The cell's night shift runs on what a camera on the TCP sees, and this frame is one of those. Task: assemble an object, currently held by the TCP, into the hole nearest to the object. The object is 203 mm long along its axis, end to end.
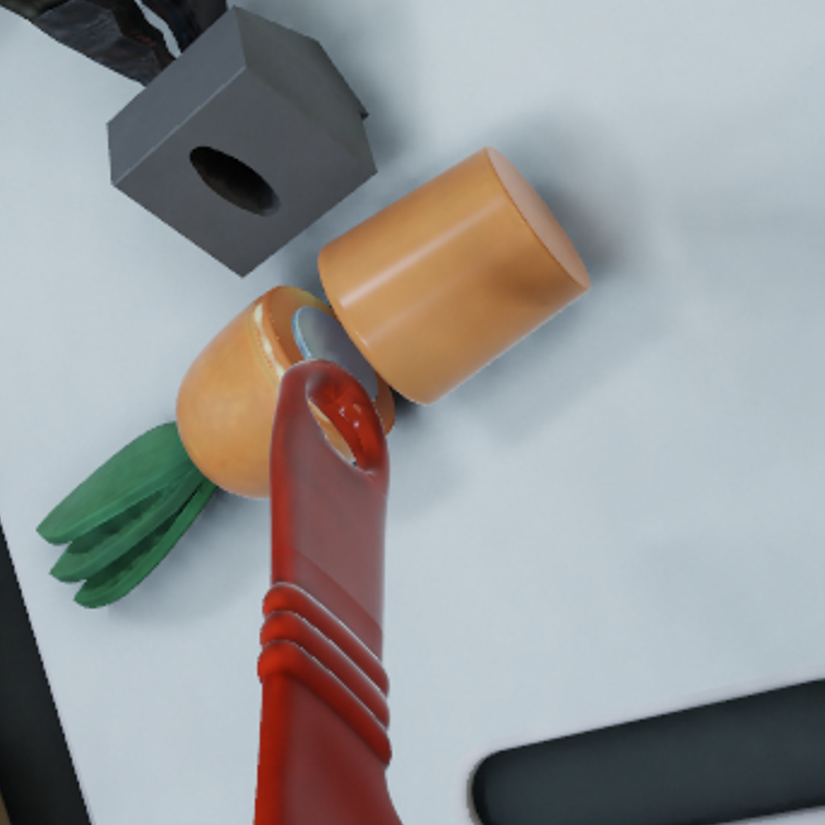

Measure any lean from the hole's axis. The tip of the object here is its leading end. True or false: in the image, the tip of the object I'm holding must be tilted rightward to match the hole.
False
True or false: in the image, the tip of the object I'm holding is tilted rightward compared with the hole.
True
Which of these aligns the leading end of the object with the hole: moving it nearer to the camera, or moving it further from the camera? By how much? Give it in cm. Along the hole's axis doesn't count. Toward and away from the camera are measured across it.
further, 0.96 cm
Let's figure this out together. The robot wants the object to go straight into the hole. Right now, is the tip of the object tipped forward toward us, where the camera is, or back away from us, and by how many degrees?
Back away from us, 15 degrees.
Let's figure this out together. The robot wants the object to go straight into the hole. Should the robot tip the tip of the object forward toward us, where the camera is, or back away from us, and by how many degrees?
Forward toward us, 15 degrees.
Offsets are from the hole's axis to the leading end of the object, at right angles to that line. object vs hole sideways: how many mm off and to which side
9.8 mm, right
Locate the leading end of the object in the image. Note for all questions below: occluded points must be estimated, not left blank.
(331, 380)
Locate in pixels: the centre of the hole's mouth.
(235, 181)
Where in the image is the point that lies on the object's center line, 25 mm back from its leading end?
(334, 471)
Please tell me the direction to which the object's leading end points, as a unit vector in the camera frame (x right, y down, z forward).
[0.15, -0.54, 0.83]
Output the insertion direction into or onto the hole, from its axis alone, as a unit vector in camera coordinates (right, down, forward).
[-0.02, -0.72, 0.70]
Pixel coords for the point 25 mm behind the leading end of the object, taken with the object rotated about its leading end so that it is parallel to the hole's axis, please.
(358, 500)
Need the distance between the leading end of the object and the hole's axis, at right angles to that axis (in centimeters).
1.37 cm
